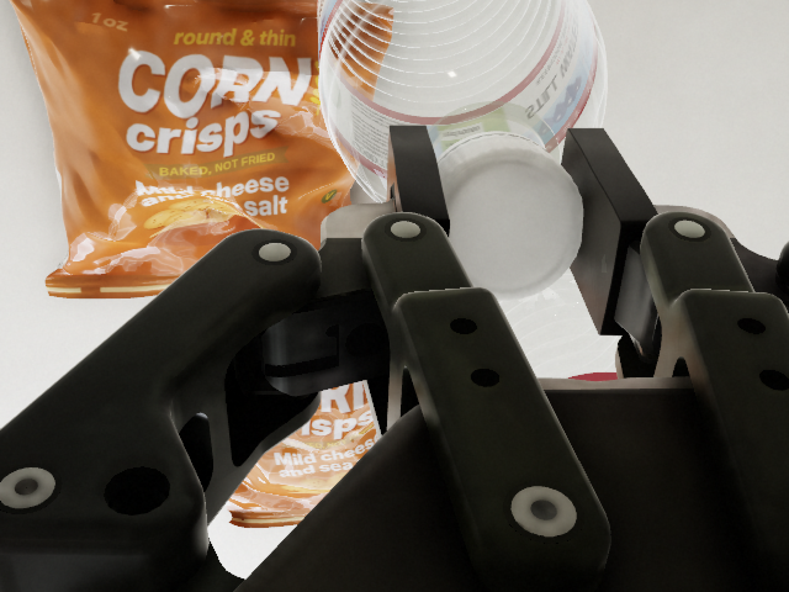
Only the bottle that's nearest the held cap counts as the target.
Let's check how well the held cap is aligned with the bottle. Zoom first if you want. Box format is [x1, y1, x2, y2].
[320, 0, 620, 300]
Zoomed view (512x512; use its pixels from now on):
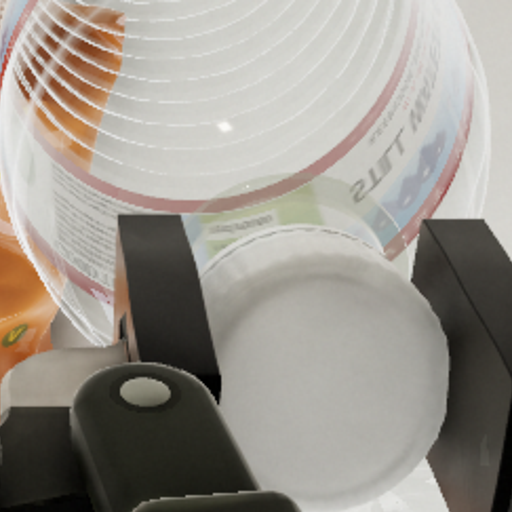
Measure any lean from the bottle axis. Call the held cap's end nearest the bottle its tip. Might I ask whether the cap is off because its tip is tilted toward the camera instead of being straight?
No
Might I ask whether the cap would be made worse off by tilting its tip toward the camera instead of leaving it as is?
No
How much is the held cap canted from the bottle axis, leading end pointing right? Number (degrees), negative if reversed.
-5.0
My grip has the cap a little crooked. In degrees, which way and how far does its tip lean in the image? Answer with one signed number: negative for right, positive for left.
5.0°
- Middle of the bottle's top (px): [283, 295]
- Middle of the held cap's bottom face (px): [296, 353]
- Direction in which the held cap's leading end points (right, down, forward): [-0.06, -0.35, 0.93]
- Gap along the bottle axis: 12 mm
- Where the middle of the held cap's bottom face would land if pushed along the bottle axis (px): [280, 295]
